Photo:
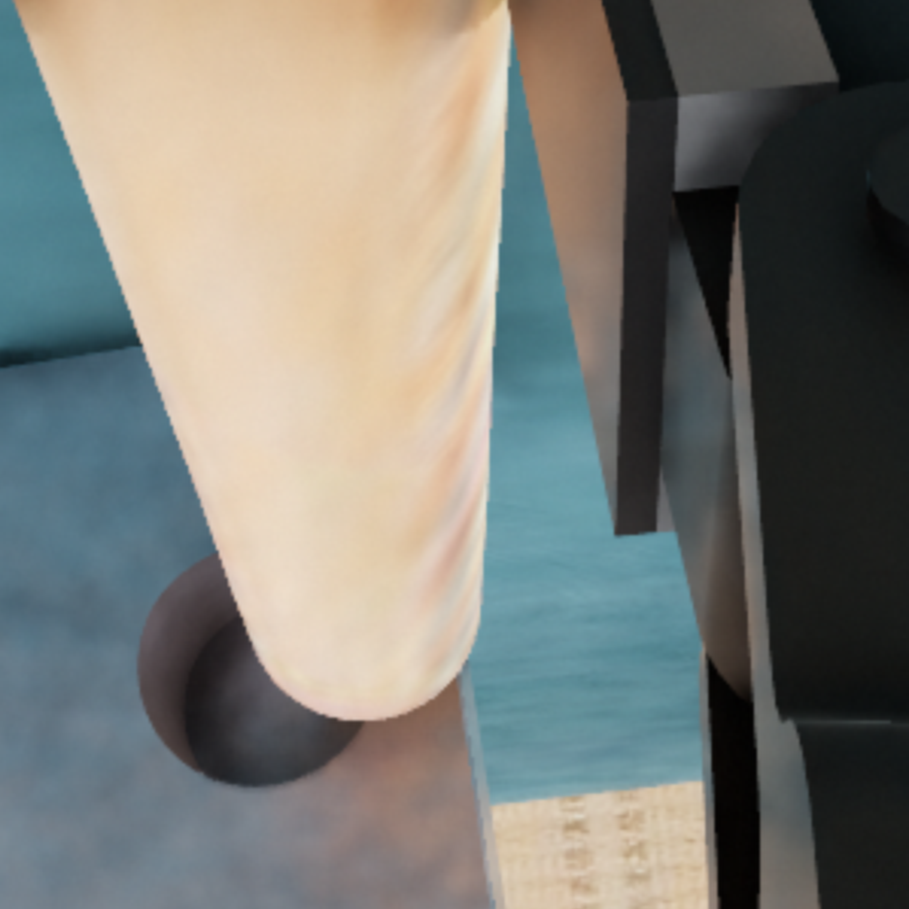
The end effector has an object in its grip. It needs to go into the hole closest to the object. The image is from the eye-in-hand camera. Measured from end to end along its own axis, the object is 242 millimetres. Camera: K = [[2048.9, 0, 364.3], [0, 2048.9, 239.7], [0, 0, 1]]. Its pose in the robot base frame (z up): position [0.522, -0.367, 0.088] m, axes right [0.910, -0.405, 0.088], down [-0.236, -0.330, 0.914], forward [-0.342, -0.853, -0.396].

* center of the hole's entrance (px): (259, 659)
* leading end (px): (363, 606)
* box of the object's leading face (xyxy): [248, 497, 479, 722]
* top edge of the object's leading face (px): (364, 494)
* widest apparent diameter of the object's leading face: 232 px
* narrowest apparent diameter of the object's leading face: 224 px
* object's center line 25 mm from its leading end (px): (353, 544)
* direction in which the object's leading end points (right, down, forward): [0.04, 0.41, 0.91]
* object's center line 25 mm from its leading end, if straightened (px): (337, 550)
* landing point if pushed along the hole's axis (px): (366, 610)

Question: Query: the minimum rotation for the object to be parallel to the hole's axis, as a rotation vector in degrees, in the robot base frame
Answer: [1, 0, 4]

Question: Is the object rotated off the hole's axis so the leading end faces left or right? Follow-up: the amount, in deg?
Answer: 4 degrees left

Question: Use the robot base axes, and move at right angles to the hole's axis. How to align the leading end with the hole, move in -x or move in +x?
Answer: -x

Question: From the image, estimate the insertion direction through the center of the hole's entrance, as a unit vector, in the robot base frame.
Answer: [-0.31, -0.95, 0.00]

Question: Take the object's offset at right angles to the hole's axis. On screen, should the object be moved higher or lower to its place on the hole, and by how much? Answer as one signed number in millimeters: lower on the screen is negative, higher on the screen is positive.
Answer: -5 mm

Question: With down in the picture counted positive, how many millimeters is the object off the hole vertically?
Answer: -5 mm

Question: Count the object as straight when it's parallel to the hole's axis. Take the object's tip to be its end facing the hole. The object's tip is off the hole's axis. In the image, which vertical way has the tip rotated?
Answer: Down

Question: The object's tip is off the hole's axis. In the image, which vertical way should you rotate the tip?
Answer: Up

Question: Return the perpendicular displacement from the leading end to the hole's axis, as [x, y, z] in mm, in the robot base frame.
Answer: [-11.9, 3.8, 4.2]

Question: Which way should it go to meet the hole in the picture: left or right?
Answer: Left

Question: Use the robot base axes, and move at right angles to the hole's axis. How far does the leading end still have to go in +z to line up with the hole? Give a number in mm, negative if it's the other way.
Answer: 4
